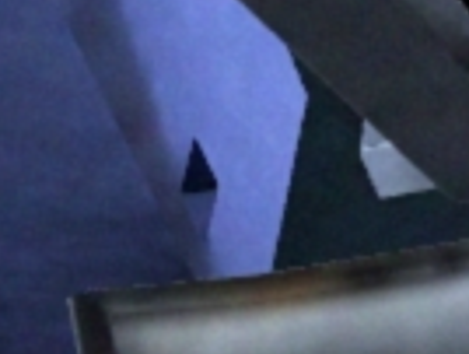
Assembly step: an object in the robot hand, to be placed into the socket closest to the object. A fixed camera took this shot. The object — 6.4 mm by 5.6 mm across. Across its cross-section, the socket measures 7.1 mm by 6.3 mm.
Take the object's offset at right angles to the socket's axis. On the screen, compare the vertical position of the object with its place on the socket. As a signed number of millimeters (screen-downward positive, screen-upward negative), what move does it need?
+1.6 mm
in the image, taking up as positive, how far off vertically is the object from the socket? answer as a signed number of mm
+1.6 mm
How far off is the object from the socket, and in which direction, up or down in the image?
1.6 mm up
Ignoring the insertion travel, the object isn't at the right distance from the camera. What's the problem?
It's too close to the camera.
